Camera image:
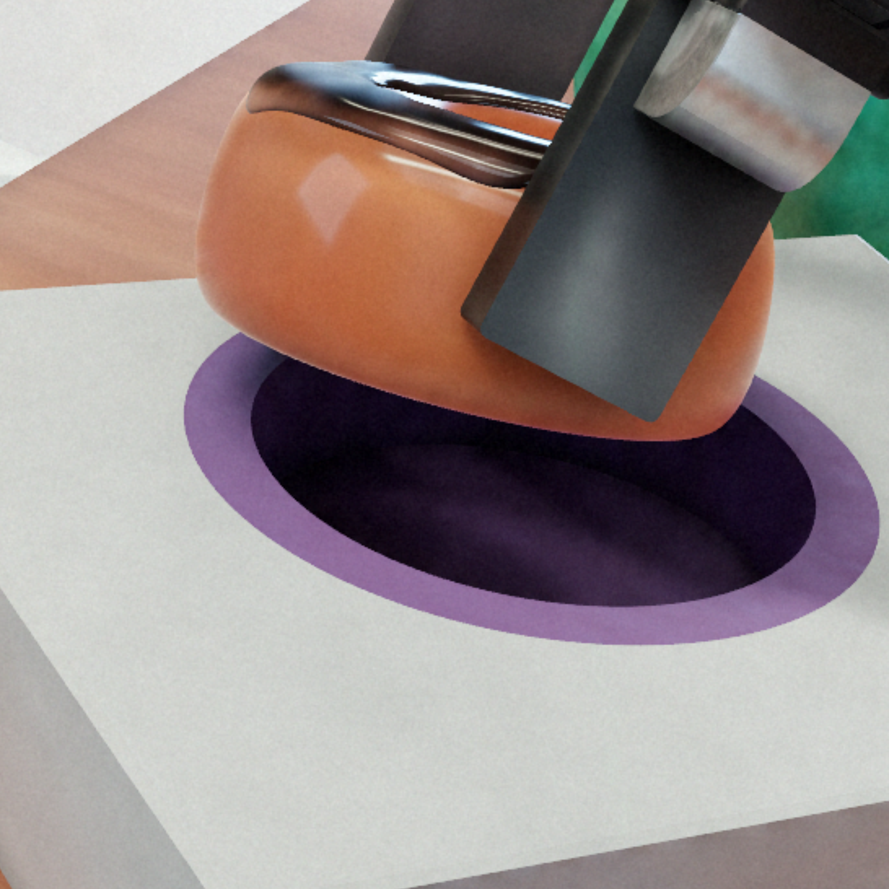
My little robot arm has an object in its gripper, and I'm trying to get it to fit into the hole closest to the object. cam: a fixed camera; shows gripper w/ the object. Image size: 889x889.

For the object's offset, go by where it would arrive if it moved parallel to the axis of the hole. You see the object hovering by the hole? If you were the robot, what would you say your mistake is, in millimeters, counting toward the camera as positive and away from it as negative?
-1.5 mm
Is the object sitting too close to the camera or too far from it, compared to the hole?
Too far
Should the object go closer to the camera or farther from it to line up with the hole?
Closer
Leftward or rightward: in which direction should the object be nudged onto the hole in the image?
Rightward
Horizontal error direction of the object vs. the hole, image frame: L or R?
L
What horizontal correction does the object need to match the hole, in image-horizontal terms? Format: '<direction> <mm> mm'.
right 9.5 mm
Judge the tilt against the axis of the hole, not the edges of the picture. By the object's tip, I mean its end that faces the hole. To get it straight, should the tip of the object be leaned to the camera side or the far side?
Lean it 15.6° to the far side.
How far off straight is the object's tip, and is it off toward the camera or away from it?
15.6°, toward the camera
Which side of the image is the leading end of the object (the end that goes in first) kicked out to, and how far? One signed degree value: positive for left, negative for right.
3.3°
